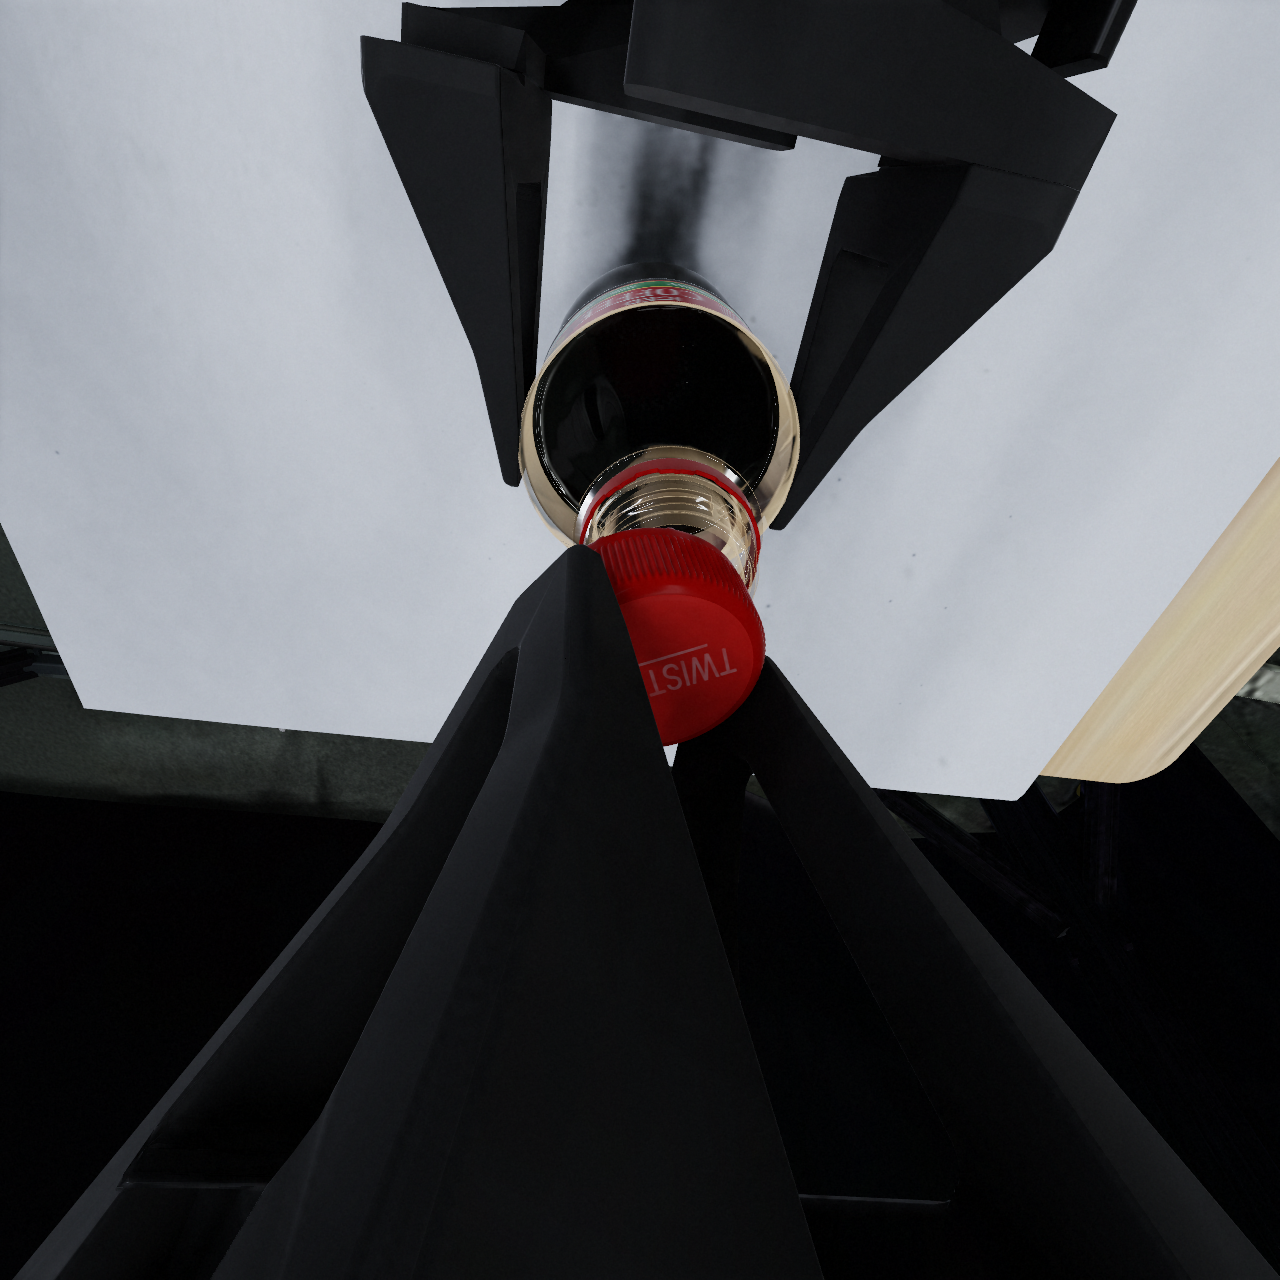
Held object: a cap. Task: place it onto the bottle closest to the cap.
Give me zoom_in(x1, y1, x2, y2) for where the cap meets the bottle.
zoom_in(420, 370, 870, 820)
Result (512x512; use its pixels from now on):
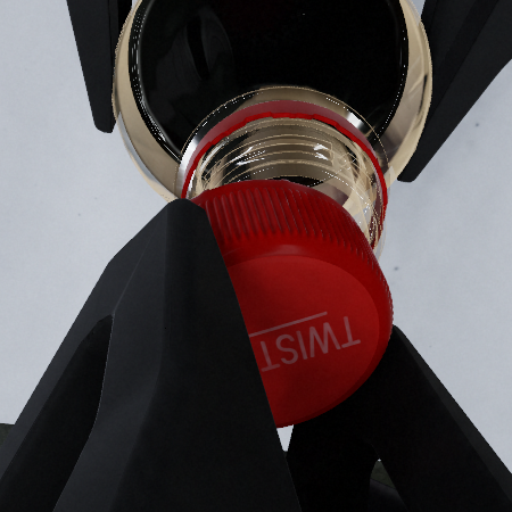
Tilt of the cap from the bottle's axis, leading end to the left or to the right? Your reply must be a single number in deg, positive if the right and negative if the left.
-8.3
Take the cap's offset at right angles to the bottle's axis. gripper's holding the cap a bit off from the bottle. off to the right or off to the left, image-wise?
to the left
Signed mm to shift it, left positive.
-4.8 mm
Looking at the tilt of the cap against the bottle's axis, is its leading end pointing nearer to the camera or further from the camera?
Nearer
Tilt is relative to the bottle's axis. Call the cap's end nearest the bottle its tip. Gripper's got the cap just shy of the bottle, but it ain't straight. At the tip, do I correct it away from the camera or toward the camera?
Away
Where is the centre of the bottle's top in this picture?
(288, 252)
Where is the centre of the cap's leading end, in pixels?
(252, 283)
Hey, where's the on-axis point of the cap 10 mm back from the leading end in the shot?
(267, 334)
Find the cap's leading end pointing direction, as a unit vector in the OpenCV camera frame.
[-0.16, -0.61, 0.78]
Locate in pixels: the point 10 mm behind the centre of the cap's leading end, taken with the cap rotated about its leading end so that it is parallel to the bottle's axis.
(254, 332)
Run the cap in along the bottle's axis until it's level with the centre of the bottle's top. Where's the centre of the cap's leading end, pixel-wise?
(252, 254)
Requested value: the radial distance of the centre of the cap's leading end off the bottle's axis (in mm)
4.8
